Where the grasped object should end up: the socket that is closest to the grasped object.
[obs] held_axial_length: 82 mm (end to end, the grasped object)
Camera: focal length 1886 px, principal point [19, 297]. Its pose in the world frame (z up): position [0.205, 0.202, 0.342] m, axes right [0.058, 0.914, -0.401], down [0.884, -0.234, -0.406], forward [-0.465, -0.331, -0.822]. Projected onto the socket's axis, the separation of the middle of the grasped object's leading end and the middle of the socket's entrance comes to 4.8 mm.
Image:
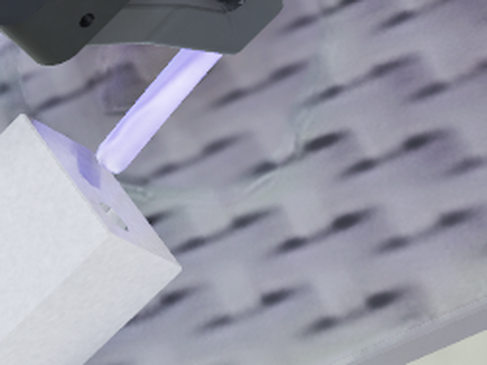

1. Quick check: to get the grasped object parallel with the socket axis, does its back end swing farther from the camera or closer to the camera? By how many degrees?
Closer, 5 degrees
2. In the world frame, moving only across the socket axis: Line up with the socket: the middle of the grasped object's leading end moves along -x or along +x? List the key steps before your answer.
Move down in the image ≈ 8.5 mm, along [0.67, 0.47, -0.58]
Move farther from the camera ≈ -3.9 mm, along [-0.61, -0.09, -0.78]
x: 8.5 × 0.67 + -3.9 × -0.61 = 8.1 mm
Answer: +x
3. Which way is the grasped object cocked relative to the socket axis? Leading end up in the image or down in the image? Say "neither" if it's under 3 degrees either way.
Down
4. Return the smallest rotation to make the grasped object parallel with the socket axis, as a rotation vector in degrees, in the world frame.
[1, 2, -6]
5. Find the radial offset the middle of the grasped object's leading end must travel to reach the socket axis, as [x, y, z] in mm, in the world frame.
[8.1, 4.4, -1.8]
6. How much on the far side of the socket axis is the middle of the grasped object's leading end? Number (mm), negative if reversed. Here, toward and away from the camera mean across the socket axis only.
3.9
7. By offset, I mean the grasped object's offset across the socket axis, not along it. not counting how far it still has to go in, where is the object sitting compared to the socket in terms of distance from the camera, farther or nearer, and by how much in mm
farther, 3.9 mm
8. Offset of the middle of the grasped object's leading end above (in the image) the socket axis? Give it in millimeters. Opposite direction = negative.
8.5
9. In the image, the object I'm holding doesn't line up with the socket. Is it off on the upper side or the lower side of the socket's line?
upper
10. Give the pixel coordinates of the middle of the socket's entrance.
[114, 216]
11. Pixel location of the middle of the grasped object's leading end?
[104, 167]
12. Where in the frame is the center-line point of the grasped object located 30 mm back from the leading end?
[203, 55]
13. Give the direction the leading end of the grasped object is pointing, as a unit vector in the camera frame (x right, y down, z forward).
[-0.65, 0.73, 0.20]
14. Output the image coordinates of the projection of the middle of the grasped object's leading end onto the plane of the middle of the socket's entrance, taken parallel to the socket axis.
[87, 183]
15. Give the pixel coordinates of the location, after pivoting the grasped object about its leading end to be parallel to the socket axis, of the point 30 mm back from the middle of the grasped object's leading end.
[209, 62]
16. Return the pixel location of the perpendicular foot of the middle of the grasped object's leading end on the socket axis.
[130, 200]
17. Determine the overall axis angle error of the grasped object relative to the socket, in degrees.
6 degrees
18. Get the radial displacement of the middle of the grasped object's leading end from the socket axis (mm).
9.4 mm
